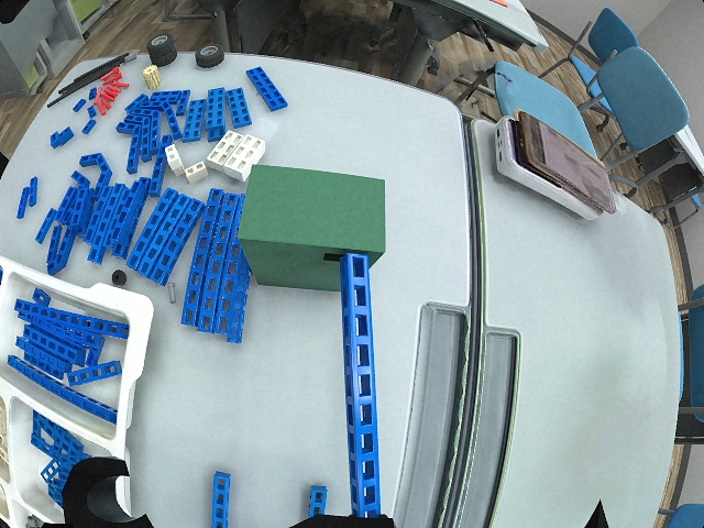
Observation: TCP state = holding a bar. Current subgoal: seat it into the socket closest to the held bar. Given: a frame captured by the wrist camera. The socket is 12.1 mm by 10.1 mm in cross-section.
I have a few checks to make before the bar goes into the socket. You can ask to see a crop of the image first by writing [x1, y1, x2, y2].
[300, 200, 420, 320]
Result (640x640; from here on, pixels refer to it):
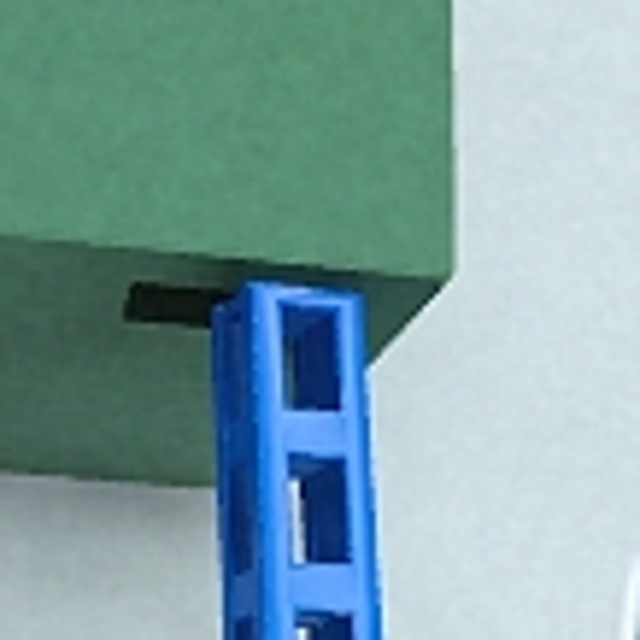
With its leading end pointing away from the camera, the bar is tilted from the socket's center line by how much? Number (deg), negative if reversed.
+0.3
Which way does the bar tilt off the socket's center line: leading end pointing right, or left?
left
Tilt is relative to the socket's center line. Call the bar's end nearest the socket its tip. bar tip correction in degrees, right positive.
4.5
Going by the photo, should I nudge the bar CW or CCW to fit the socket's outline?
Nudge it 14.2° CCW.
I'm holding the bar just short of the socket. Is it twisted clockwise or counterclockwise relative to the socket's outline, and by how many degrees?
Clockwise, 14.2 degrees.
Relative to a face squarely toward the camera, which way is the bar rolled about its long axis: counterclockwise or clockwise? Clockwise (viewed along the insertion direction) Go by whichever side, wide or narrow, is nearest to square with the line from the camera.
clockwise
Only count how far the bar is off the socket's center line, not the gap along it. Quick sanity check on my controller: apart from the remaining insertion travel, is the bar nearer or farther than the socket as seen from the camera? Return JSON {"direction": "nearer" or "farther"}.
{"direction": "nearer"}
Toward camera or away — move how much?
5.6 mm away from the camera.
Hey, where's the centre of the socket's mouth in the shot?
[197, 308]
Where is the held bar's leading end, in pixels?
[285, 301]
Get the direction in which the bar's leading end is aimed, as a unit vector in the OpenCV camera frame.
[-0.05, -0.95, 0.30]
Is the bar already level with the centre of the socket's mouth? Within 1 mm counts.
yes
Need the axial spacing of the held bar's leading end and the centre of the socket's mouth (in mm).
0.9 mm
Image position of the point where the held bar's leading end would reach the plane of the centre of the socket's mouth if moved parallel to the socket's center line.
[285, 289]
